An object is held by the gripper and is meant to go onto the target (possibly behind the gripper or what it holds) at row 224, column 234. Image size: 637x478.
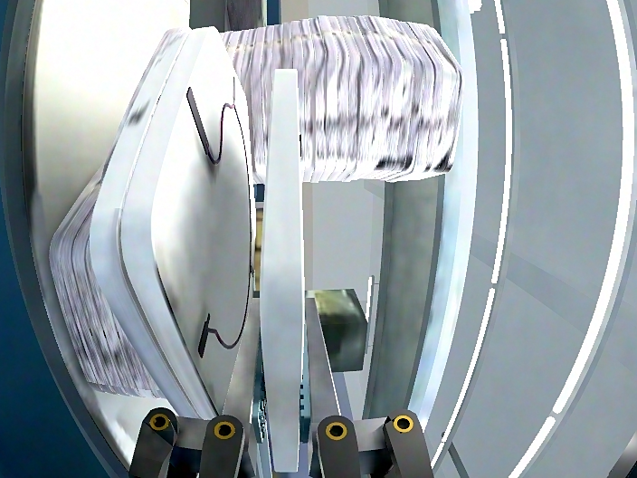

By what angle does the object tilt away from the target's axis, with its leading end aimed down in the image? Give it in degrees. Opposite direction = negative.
-1
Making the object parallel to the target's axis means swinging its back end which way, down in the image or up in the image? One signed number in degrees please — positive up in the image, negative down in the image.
1
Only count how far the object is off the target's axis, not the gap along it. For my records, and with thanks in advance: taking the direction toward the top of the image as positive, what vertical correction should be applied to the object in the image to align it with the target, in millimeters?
+34 mm
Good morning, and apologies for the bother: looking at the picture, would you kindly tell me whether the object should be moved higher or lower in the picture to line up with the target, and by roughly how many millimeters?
Higher, by 34 mm
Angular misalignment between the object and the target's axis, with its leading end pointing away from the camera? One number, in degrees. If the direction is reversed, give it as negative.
-1
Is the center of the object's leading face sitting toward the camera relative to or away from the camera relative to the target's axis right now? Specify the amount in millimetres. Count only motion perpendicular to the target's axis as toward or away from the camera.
Can't tell exactly from this view: probably between 7 mm toward and 9 mm away. I'd look again from closer, or from another side.
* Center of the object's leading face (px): [277, 271]
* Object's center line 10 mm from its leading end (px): [291, 271]
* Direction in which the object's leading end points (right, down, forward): [-1.00, 0.00, 0.00]
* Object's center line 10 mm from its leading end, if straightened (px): [291, 271]
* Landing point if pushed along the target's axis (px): [234, 272]
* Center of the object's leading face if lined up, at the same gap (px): [276, 223]
